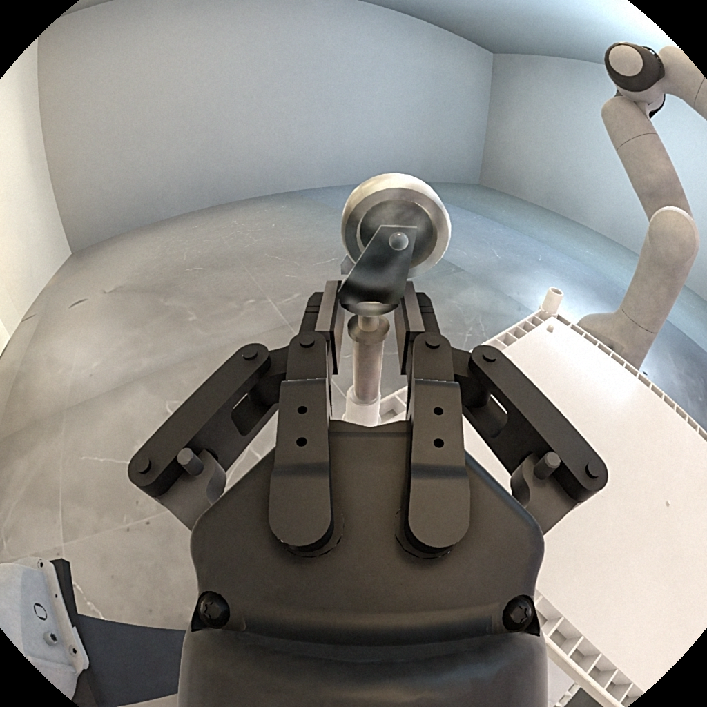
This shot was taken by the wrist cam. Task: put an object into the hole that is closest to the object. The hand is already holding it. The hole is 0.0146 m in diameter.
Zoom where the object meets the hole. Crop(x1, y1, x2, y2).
crop(290, 300, 420, 430)
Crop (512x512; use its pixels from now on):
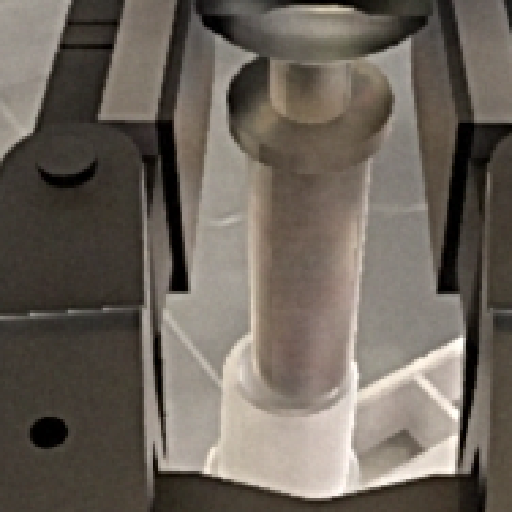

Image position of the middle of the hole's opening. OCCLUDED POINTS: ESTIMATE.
x=291, y=368

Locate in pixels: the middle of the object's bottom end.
x=302, y=366

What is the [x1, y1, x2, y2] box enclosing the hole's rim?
[239, 331, 342, 407]

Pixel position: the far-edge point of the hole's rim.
x=294, y=331

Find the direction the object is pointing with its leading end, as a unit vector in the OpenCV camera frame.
[0.00, 0.67, 0.74]

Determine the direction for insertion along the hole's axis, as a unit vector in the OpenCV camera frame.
[-0.03, 0.76, 0.65]

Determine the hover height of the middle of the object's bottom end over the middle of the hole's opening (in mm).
2.4 mm

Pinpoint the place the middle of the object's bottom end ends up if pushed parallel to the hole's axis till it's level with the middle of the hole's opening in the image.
x=301, y=377

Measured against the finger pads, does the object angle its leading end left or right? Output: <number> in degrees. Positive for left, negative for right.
2

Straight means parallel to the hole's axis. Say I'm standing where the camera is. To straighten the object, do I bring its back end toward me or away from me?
Away

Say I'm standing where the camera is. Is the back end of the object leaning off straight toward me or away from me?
Toward

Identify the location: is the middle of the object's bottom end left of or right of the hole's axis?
Right

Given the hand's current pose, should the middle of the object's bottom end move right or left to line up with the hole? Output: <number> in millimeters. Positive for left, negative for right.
1.6

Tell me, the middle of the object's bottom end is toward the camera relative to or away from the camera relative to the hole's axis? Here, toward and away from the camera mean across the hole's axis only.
Toward
